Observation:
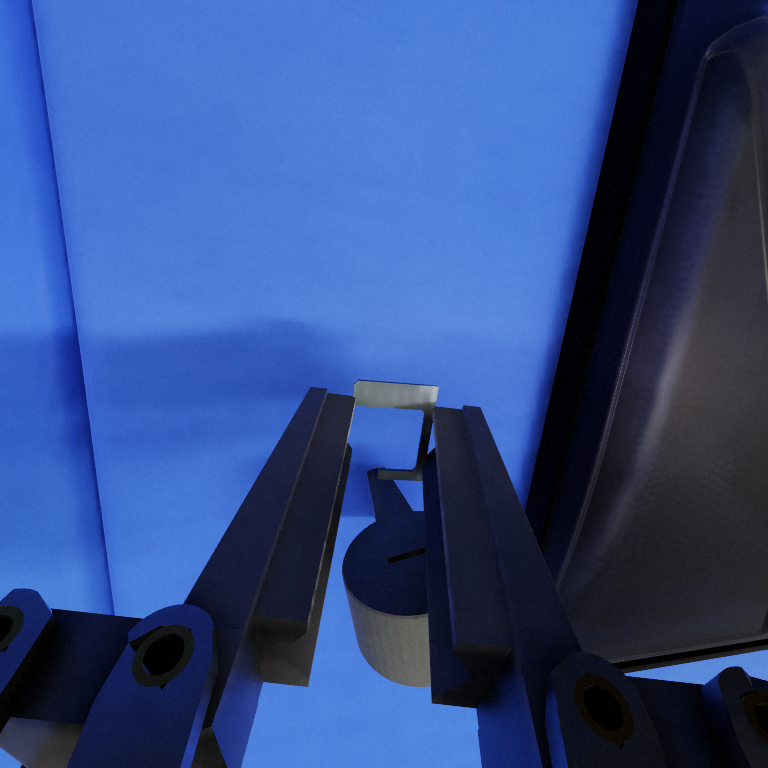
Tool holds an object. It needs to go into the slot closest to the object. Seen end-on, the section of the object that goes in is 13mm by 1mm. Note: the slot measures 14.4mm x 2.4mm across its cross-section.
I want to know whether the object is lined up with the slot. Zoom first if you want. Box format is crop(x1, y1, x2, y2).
crop(310, 370, 550, 610)
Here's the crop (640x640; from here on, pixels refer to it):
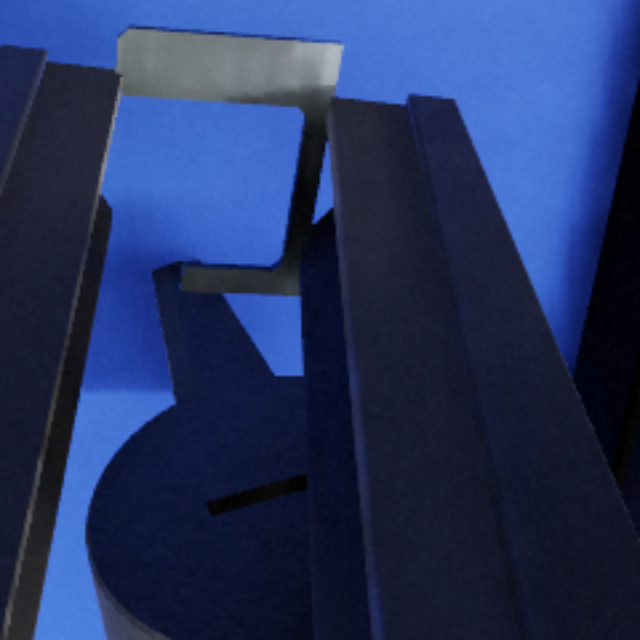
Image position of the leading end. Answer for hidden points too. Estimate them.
[240, 291]
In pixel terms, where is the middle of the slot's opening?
[269, 491]
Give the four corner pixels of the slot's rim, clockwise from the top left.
[205, 501], [325, 467], [333, 481], [210, 516]
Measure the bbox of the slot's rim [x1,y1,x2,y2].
[205, 467, 333, 516]
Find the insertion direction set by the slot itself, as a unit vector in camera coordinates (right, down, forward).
[0.15, 0.94, 0.30]
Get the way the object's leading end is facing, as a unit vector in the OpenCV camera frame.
[-0.11, 0.94, 0.33]
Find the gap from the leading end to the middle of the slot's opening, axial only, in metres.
0.0251 m
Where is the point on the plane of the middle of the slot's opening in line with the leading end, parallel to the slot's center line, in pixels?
[269, 481]
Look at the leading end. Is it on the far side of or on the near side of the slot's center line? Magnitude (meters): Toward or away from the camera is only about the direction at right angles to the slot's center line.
Far side, 0.0016 m
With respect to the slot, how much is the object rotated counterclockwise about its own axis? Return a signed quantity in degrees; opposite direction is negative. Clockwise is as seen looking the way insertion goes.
-7.1
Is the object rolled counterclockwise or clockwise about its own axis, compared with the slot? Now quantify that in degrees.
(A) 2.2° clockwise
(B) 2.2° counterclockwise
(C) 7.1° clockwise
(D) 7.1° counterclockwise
C
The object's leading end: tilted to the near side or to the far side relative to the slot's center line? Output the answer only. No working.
Far side
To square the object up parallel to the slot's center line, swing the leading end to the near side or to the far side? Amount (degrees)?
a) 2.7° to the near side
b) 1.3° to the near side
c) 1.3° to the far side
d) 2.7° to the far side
a
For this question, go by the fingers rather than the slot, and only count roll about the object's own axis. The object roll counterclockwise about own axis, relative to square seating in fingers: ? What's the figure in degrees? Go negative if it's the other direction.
7.4
